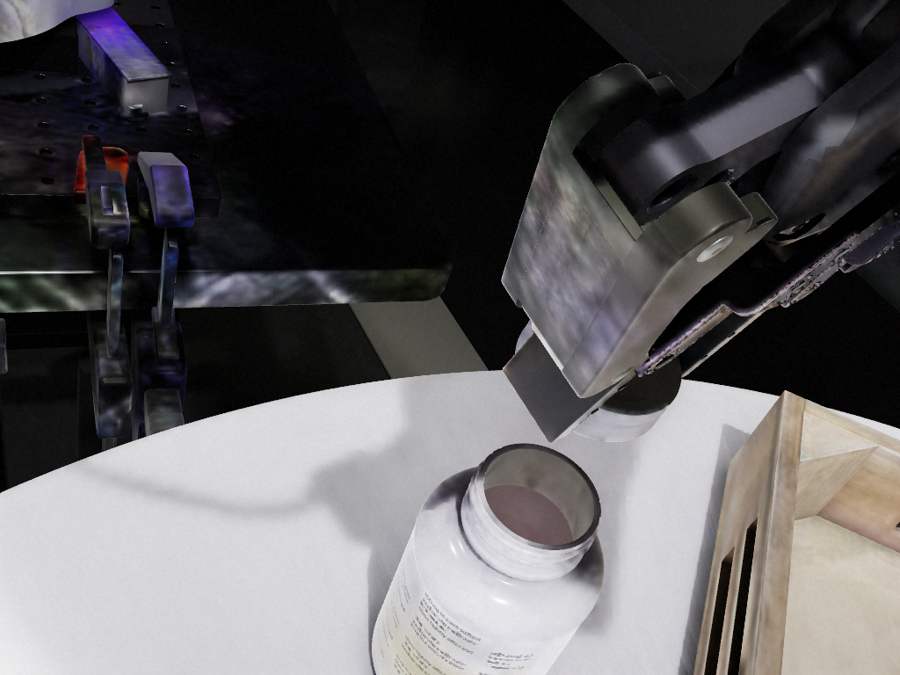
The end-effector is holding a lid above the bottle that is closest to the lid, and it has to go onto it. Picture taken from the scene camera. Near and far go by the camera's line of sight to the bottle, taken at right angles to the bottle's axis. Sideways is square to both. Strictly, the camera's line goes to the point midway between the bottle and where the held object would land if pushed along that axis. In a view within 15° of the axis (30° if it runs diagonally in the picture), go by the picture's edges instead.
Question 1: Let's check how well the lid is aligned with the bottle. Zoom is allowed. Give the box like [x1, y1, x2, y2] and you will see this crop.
[400, 280, 750, 630]
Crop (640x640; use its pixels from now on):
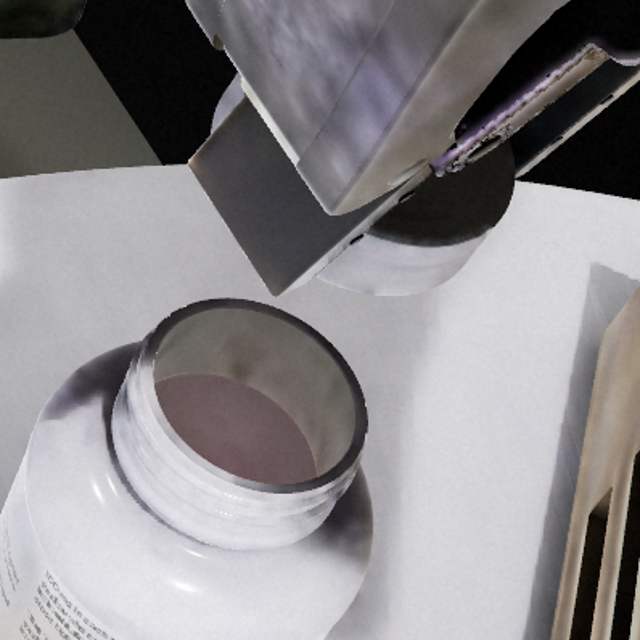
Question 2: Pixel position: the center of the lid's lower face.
(346, 172)
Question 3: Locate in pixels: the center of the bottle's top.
(255, 391)
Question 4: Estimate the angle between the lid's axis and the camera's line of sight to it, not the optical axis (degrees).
46.5 degrees
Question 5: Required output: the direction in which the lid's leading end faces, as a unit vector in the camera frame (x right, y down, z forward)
[-0.32, 0.62, 0.72]
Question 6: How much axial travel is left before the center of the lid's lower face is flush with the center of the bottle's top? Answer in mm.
36.4 mm
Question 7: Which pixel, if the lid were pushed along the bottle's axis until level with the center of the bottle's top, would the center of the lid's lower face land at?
(261, 334)
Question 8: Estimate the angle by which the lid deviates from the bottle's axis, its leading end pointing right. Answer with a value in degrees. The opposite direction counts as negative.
-5.8
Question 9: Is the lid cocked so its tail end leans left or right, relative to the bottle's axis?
right
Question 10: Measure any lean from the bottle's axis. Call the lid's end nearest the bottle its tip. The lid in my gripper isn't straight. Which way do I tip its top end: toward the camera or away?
Away from the camera.
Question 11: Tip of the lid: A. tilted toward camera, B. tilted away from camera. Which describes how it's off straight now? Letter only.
B
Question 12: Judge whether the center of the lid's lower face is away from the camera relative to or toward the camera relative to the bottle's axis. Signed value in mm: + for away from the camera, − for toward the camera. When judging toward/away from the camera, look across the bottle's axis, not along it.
10.6
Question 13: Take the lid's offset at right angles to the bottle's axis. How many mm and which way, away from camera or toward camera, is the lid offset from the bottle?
10.6 mm away from the camera.
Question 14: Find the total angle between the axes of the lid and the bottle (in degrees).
6.5 degrees
